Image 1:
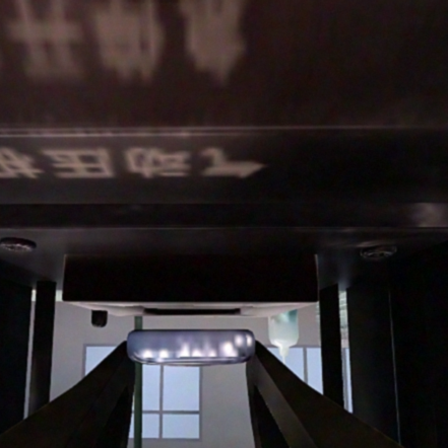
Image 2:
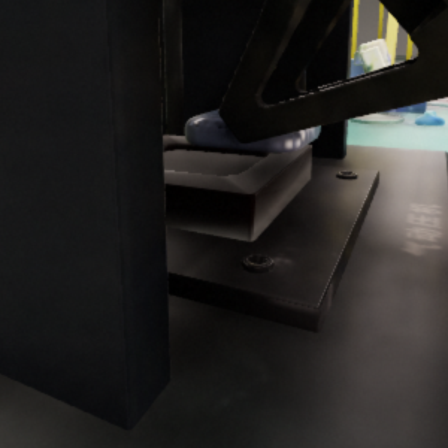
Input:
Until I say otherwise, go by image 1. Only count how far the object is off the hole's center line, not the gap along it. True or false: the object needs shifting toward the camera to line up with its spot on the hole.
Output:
False
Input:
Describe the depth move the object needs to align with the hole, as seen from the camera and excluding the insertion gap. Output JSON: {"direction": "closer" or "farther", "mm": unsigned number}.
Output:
{"direction": "farther", "mm": 23.6}
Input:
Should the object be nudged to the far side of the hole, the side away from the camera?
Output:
Yes
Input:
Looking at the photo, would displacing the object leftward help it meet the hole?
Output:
No
